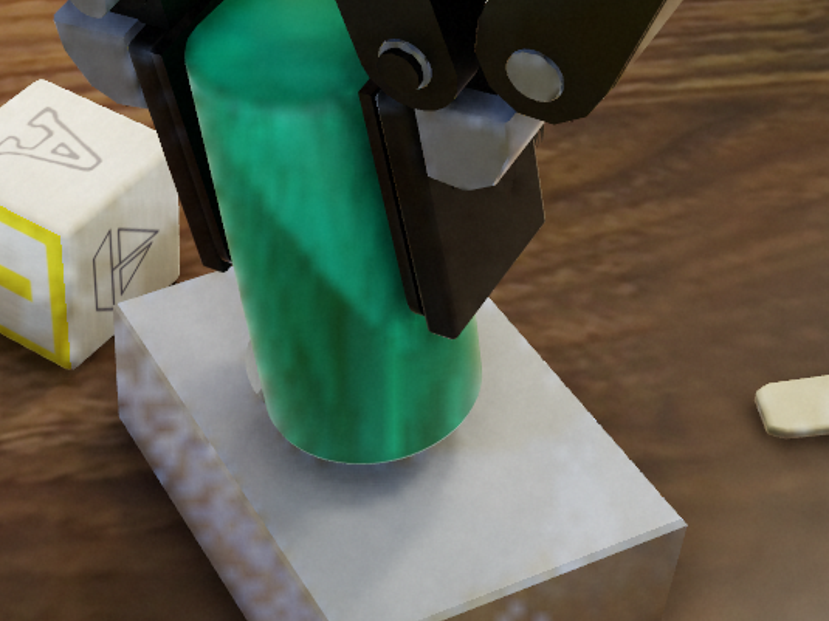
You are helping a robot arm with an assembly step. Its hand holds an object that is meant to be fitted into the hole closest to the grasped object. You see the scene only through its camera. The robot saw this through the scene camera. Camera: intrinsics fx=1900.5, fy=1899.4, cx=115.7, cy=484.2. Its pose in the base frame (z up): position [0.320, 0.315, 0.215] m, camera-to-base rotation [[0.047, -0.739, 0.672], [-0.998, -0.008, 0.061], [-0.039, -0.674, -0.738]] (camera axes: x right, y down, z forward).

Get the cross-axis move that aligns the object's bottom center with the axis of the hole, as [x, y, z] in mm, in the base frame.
[13.1, 2.0, 0.0]

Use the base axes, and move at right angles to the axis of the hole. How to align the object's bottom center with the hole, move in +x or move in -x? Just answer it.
+x

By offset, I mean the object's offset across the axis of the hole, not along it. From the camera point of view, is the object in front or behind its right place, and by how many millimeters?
In front, 13 mm

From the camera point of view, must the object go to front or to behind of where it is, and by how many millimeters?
To behind, 13 mm

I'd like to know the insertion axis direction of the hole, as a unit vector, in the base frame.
[0.00, 0.00, -1.00]

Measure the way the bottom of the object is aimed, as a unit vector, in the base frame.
[0.01, -0.18, -0.98]

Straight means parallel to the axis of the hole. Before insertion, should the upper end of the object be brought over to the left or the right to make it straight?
right
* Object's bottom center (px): (373, 387)
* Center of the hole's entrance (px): (352, 360)
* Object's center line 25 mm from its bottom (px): (349, 249)
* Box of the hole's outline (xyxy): [245, 289, 459, 437]
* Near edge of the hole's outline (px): (345, 437)
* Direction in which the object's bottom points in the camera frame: [0.22, 0.66, 0.72]
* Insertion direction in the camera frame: [0.04, 0.67, 0.74]
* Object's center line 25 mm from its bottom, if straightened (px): (385, 246)
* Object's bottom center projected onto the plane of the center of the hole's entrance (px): (369, 426)
